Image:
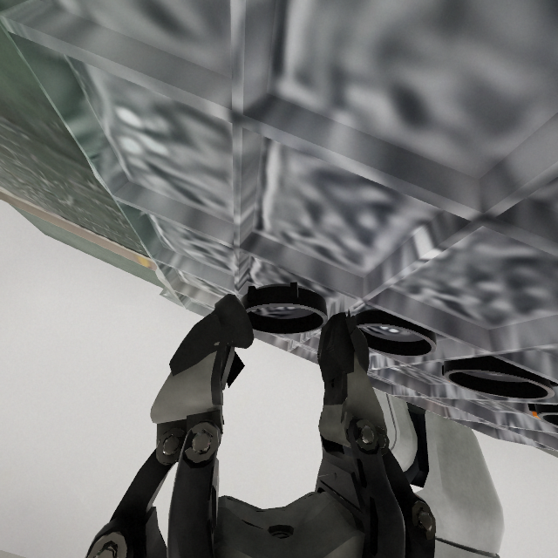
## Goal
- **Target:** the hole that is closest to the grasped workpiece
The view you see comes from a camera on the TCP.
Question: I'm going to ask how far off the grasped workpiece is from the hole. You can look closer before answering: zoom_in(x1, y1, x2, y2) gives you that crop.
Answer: zoom_in(210, 140, 460, 390)
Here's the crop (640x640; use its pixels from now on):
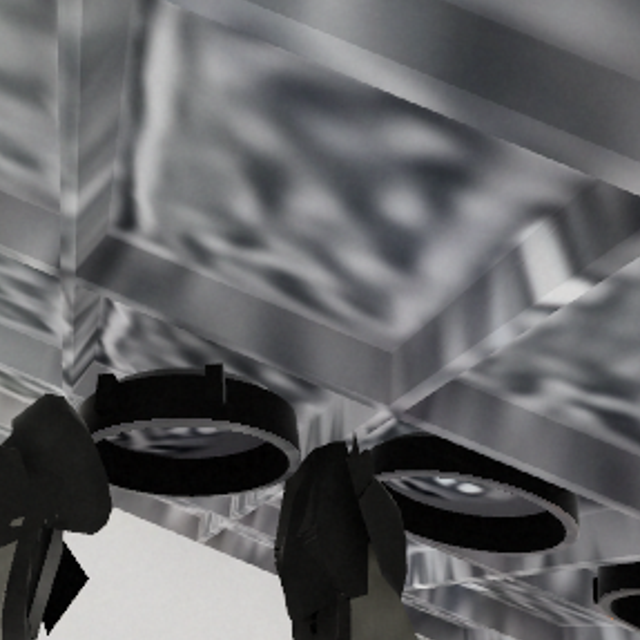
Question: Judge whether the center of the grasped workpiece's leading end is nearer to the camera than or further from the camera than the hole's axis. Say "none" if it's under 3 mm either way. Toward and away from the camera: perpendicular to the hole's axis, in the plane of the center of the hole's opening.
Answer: nearer
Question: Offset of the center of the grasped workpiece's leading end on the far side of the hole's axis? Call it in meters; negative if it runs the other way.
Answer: -0.011
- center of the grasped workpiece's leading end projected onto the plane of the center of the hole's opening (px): [199, 379]
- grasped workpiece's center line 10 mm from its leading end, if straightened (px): [170, 455]
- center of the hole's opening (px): [197, 400]
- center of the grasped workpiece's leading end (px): [186, 414]
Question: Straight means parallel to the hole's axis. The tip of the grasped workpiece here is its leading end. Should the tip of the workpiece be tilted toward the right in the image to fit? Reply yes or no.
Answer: yes
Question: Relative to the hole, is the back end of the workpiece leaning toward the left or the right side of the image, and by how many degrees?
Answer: Toward the right side, 18.4 degrees
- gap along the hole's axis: 0.009 m
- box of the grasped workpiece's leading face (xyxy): [85, 363, 288, 450]
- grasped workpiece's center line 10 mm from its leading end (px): [185, 457]
